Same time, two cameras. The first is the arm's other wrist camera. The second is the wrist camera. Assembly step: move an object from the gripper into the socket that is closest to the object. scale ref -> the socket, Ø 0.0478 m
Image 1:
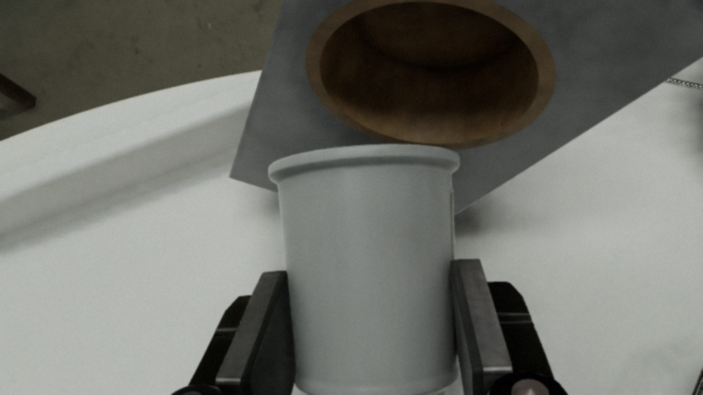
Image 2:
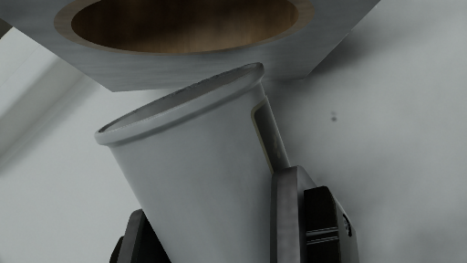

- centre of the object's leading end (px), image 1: (363,163)
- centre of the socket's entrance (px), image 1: (424,85)
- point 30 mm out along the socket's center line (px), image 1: (407,206)
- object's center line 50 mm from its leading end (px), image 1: (376,371)
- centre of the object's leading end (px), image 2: (178,96)
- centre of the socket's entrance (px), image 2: (187,26)
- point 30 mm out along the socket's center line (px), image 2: (196,165)
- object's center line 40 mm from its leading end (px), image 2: (236,231)
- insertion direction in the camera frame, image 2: [-0.07, -1.00, 0.06]
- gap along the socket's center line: 11.9 mm
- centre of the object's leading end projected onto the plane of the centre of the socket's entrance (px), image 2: (175,50)
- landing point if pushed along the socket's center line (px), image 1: (371,124)
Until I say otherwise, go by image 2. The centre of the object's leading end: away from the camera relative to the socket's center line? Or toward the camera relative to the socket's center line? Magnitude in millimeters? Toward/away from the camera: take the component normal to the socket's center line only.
away, 21.5 mm
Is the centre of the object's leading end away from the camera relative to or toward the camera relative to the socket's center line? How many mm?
away, 21.5 mm
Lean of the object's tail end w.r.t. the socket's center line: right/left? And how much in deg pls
right, 20°
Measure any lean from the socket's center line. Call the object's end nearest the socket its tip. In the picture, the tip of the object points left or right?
left
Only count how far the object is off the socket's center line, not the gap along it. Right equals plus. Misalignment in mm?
-3.3 mm
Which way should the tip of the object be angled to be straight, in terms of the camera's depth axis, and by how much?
Away from the camera, 13°
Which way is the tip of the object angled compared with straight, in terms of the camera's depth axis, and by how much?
Toward the camera, 13°
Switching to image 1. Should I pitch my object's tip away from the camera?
Yes.
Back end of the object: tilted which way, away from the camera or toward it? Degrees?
Away from the camera, 19°
